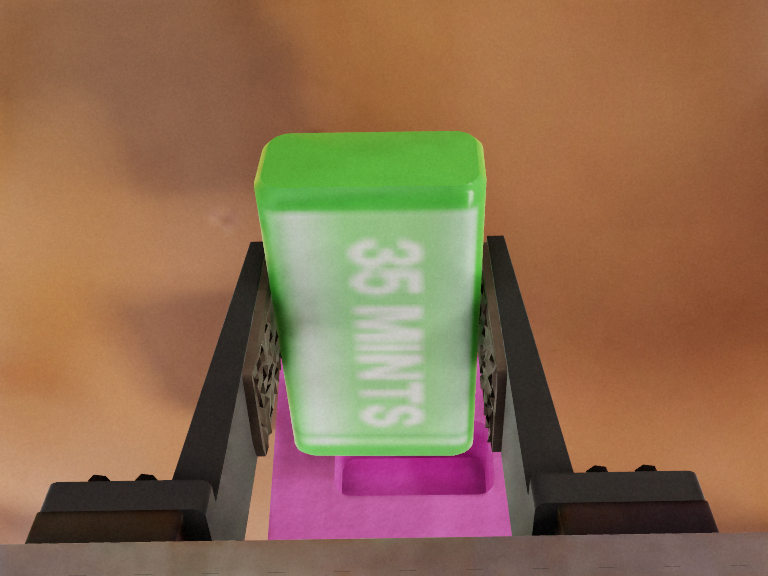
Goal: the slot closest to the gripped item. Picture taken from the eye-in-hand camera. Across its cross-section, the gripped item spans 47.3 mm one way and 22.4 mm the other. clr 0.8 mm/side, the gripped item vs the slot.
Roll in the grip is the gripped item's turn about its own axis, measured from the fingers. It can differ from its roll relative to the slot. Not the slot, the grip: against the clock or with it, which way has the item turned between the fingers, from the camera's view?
with

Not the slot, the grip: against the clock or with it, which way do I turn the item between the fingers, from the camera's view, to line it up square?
against

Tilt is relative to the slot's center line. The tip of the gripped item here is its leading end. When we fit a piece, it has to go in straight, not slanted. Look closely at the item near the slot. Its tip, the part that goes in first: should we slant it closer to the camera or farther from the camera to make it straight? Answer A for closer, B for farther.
B

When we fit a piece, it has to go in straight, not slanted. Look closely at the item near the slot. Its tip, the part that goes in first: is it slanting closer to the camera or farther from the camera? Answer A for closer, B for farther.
A

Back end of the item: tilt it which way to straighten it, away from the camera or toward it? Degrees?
Toward the camera, 16.2°

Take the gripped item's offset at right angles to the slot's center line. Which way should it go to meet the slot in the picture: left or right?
Right

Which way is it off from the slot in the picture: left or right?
Left

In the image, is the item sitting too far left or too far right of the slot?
Left

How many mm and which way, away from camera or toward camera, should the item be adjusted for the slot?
5.0 mm away from the camera.

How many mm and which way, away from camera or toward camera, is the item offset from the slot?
5.0 mm toward the camera.

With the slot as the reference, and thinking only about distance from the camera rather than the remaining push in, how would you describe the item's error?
Closer to the camera than the target
